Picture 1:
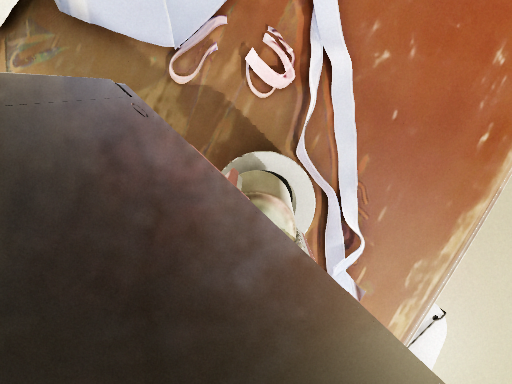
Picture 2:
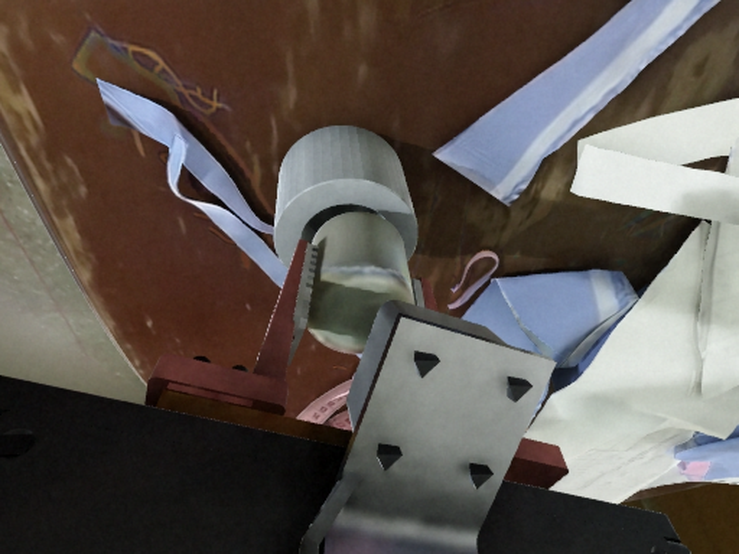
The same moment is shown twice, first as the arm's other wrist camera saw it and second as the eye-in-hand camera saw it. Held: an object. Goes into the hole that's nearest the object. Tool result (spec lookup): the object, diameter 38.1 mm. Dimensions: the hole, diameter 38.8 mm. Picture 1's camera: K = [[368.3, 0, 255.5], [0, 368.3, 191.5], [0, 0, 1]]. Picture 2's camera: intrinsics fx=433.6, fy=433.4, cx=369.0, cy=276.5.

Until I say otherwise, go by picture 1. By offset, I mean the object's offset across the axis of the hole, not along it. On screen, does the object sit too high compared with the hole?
Yes

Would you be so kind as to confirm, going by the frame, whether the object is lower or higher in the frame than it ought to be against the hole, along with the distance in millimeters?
Higher, 1.6 mm

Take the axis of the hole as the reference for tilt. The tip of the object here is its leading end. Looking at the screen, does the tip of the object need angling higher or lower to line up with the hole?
Lower

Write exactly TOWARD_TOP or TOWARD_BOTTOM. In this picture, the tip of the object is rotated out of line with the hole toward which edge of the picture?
TOWARD_TOP
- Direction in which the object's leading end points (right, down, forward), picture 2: [-0.03, -0.56, 0.83]
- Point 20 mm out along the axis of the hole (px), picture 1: [263, 209]
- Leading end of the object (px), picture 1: [256, 202]
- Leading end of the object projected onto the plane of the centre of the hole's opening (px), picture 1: [256, 201]
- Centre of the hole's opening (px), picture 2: [347, 241]
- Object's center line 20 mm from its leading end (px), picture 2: [358, 279]
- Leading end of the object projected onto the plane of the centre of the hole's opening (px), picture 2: [356, 241]
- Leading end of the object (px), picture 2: [357, 252]
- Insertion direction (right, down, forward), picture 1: [0.01, -0.11, 0.99]
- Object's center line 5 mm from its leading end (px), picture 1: [256, 205]
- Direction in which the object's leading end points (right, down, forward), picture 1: [0.02, -0.30, 0.95]
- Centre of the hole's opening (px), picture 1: [263, 203]

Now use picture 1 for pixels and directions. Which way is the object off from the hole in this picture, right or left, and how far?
Left, 3.7 mm

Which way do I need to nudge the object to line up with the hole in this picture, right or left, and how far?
Right, 3.7 mm
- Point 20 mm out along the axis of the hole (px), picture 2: [350, 275]
